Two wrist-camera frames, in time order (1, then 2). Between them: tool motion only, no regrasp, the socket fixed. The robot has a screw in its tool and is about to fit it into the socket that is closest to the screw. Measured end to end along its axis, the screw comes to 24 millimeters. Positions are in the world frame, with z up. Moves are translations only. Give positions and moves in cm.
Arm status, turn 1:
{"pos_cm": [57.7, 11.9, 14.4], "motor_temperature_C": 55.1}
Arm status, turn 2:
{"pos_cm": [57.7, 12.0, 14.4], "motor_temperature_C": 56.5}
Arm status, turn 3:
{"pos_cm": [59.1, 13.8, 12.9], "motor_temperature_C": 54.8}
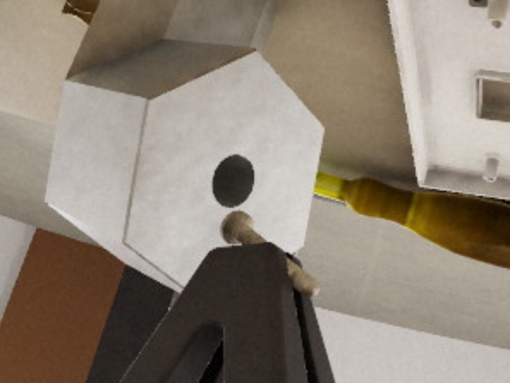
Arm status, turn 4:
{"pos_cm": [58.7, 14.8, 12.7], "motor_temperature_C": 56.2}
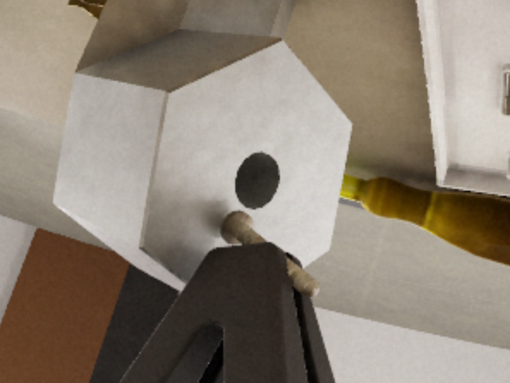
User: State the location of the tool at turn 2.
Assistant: [57.7, 12.0, 14.4]
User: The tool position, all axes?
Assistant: [58.7, 14.8, 12.7]
